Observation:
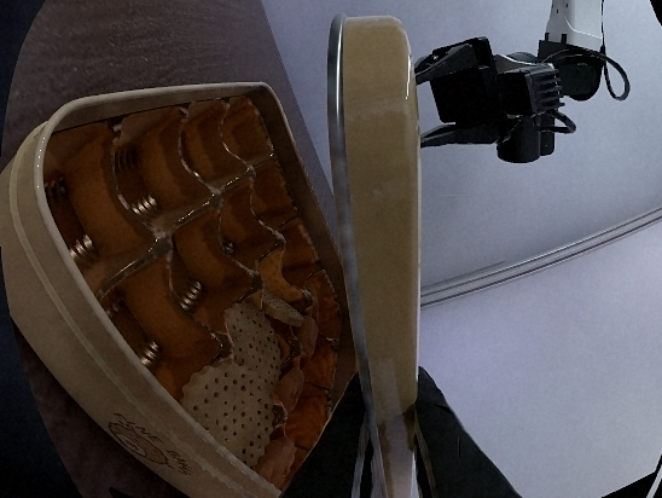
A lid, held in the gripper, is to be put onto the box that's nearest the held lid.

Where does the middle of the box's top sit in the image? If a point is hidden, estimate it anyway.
(289, 274)
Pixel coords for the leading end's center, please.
(368, 251)
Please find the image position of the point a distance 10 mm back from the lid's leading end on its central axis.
(389, 250)
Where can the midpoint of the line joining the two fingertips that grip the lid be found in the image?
(389, 380)
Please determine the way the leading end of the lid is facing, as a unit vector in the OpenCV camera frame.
[-1.00, 0.06, -0.03]
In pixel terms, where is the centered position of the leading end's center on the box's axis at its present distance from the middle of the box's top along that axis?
(364, 254)
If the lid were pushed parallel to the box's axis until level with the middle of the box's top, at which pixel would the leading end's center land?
(298, 270)
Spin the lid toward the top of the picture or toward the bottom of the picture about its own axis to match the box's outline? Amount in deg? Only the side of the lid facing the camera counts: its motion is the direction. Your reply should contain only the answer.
4° up
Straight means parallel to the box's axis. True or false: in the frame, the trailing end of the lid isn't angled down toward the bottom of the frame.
False
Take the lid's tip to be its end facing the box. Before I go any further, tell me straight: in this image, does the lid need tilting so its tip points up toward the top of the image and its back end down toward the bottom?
No
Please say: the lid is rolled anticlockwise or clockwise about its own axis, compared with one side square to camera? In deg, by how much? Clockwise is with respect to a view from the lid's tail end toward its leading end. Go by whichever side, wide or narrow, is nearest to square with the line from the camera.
32° anticlockwise
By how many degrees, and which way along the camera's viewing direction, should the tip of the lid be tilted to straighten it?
8° away from the camera
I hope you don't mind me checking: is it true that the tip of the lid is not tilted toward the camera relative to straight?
No
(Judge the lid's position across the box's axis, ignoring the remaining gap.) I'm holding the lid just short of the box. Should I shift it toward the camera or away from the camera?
I should shift it toward the camera.
